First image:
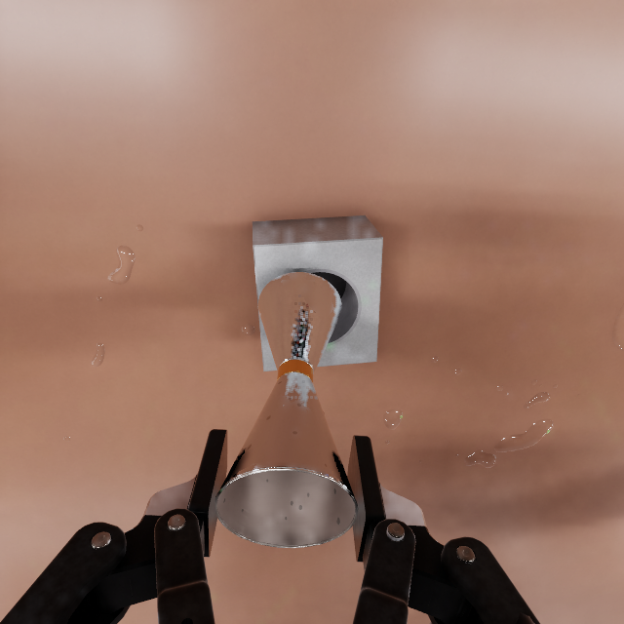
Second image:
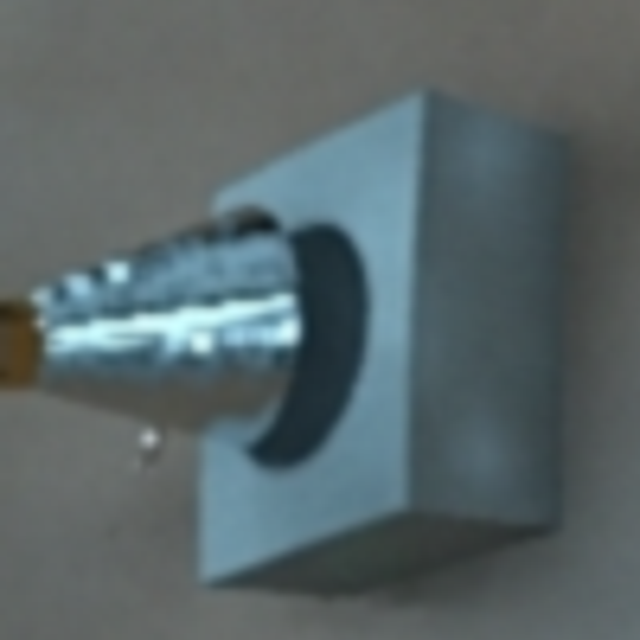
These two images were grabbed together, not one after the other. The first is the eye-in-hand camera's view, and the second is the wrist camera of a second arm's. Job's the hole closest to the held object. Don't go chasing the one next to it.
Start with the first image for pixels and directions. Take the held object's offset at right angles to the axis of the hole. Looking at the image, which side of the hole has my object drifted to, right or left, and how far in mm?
Left, 9.0 mm
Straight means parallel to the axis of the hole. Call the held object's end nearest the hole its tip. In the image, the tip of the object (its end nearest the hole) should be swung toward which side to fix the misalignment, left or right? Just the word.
left
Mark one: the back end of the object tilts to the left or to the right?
left
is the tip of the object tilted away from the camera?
no
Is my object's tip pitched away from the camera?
No.
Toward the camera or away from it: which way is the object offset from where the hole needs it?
Toward
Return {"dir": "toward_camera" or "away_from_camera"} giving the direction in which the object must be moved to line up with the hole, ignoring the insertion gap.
{"dir": "away_from_camera"}
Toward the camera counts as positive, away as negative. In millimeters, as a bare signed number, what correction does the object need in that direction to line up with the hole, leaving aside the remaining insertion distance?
-7.7
